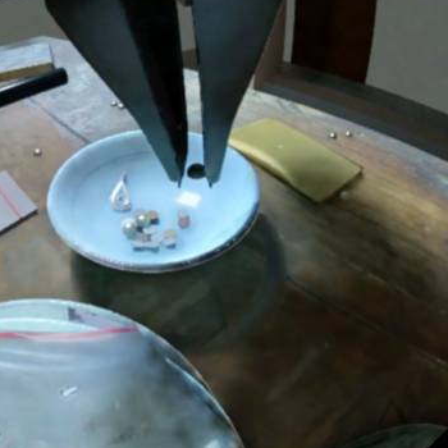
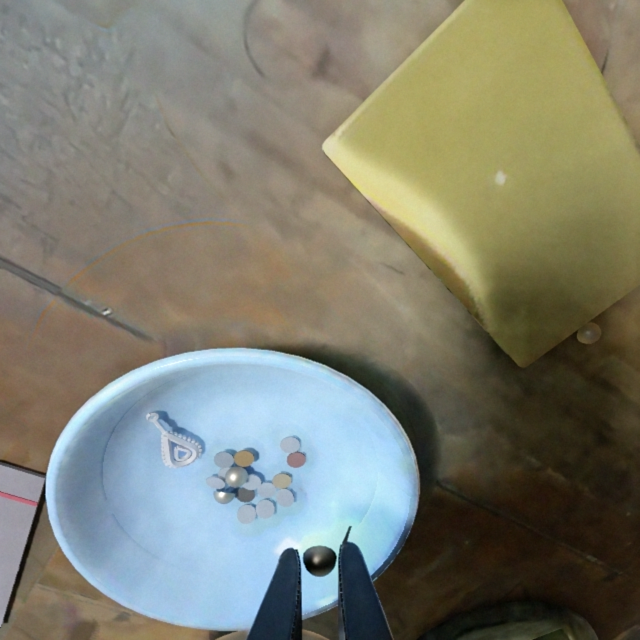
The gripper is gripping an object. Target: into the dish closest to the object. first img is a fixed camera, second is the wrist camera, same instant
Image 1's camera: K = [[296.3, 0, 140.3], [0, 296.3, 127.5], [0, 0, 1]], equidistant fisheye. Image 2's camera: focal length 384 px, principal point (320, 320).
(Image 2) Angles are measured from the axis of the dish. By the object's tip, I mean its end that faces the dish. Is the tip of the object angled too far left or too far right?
Too far right
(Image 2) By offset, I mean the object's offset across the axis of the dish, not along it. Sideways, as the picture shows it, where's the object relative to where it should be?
Too far right
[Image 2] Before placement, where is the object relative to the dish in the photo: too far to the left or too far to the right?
It's too far to the right.
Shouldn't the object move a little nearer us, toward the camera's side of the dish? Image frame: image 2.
Yes
